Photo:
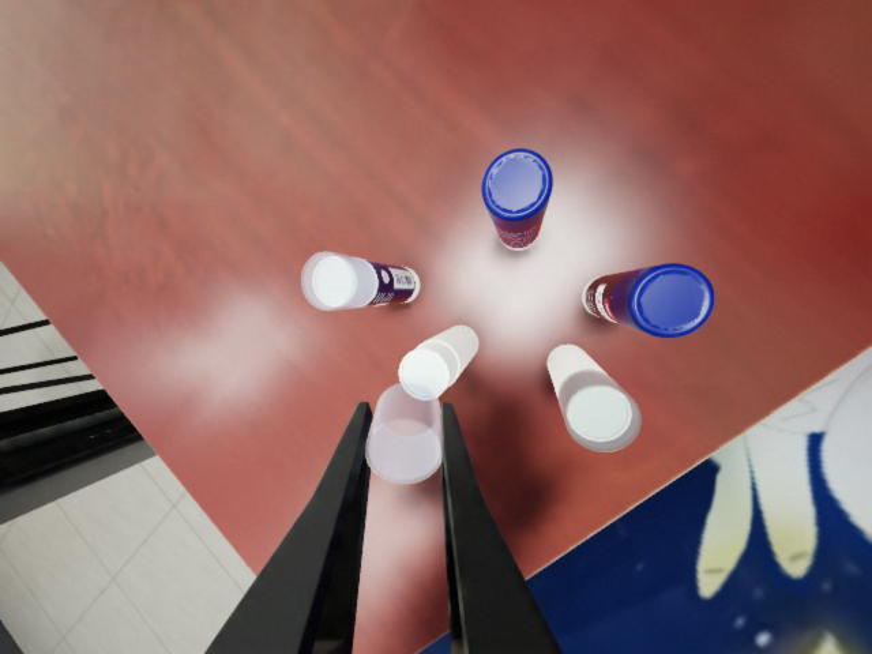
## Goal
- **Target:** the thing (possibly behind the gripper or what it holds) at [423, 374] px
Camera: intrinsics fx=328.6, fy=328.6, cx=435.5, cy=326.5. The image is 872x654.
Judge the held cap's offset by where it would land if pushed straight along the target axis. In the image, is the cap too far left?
Yes
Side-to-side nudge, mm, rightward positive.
1.8 mm
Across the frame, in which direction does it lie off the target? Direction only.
left
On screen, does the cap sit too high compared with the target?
No
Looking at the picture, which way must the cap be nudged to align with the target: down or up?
Up
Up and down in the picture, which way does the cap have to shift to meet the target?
Up
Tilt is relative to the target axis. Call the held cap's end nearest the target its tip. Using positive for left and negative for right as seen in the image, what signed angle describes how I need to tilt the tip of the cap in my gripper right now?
-16°
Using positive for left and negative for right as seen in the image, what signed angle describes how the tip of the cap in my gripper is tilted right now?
16°
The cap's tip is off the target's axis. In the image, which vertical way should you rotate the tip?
Down
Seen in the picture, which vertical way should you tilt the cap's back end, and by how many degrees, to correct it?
Up, 11°
